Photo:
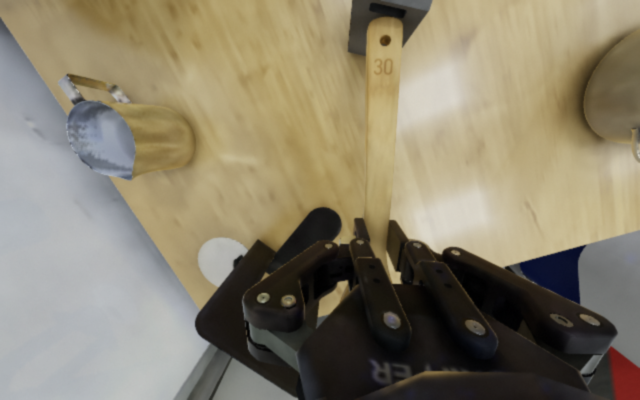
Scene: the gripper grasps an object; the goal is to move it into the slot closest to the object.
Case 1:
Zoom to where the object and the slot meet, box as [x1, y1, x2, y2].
[280, 0, 470, 190]
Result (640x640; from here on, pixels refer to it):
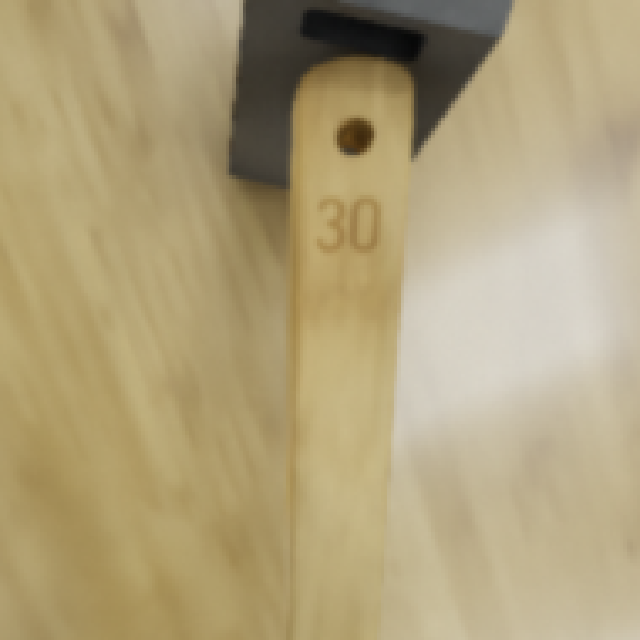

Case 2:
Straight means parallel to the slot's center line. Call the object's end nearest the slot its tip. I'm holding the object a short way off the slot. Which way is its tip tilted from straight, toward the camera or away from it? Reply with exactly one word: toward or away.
away

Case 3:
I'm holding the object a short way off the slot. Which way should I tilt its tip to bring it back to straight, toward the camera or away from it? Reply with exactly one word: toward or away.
toward

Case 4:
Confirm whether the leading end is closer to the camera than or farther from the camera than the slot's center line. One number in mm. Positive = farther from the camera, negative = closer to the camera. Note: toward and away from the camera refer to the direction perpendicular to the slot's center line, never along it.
7.5

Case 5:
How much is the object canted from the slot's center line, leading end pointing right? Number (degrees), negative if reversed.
-13

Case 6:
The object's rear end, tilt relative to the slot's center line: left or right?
right
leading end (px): (353, 68)
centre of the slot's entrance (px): (361, 35)
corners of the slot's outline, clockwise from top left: (305, 6), (430, 34), (414, 63), (298, 36)
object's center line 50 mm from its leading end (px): (341, 308)
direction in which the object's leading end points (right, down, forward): [0.03, -1.00, -0.08]
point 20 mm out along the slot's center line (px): (332, 148)
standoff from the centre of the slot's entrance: 2.3 mm
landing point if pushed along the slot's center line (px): (356, 55)
